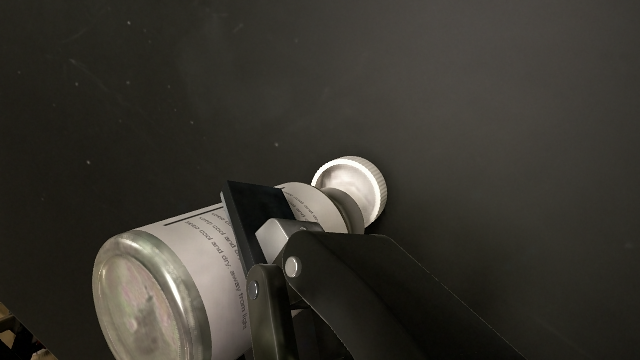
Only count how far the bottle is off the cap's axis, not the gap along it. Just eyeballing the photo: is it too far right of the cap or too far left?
It's too far right.
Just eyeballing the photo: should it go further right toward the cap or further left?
It should go further left.
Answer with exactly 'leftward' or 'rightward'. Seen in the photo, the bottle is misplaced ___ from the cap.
rightward
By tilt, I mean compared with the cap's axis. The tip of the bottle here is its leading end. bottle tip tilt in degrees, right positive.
10
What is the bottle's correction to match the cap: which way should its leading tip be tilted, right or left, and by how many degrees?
Left, 10 degrees
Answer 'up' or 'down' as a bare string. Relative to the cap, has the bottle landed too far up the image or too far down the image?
down
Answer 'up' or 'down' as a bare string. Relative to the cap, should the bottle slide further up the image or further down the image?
up
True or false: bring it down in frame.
False
